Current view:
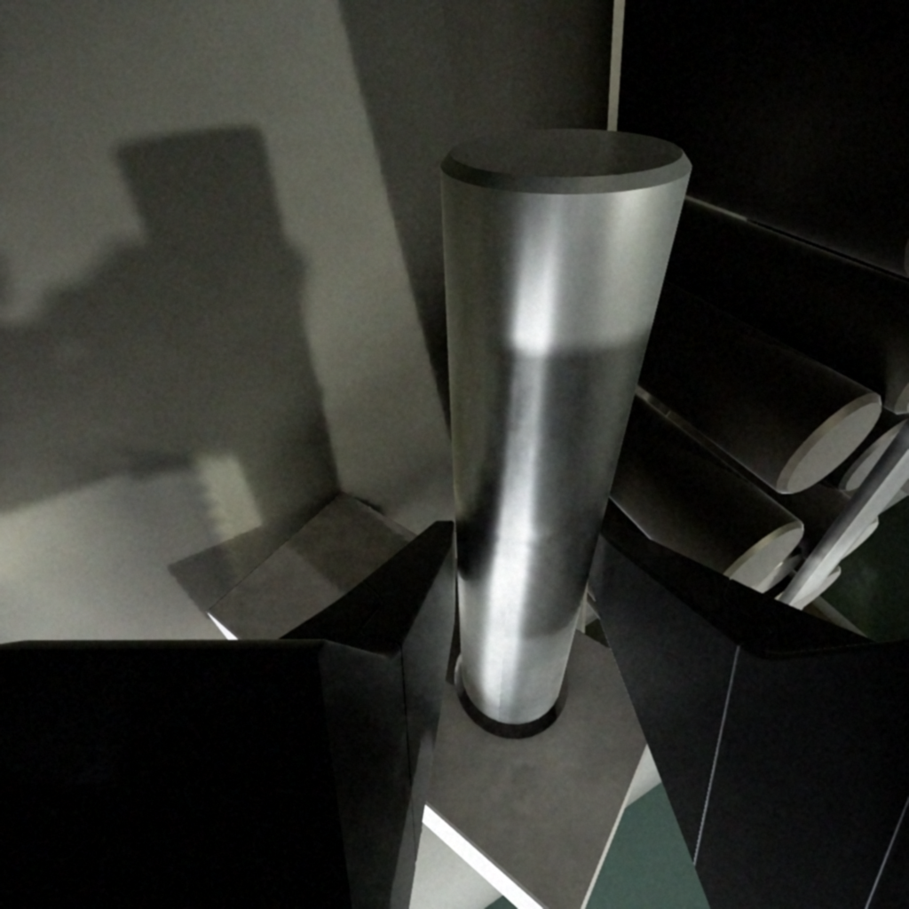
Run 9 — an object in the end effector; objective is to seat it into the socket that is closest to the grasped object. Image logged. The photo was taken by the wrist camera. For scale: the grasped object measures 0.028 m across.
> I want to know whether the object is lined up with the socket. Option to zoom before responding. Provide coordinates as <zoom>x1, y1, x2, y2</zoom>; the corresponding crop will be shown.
<zoom>280, 370, 750, 840</zoom>
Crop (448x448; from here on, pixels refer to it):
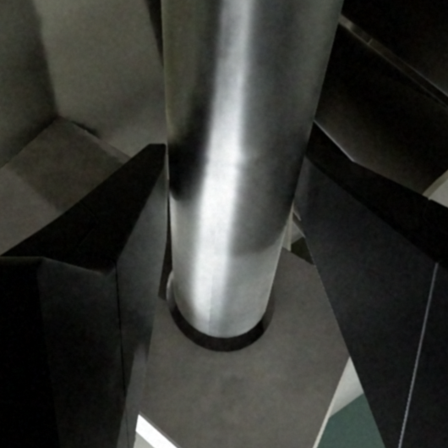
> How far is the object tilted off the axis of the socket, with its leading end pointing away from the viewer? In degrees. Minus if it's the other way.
-3.2
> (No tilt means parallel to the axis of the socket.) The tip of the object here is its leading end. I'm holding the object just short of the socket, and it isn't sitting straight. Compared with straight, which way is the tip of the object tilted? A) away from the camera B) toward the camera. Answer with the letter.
B
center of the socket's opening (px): (220, 292)
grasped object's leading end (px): (220, 289)
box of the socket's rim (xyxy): [166, 241, 274, 351]
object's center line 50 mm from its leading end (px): (230, 190)
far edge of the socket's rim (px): (225, 242)
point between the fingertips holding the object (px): (220, 165)
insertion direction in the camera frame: [0.04, 0.71, 0.70]
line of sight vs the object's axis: 25.1°
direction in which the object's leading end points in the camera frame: [0.03, 0.75, 0.66]
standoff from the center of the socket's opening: 1 mm
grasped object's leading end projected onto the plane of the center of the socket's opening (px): (220, 291)
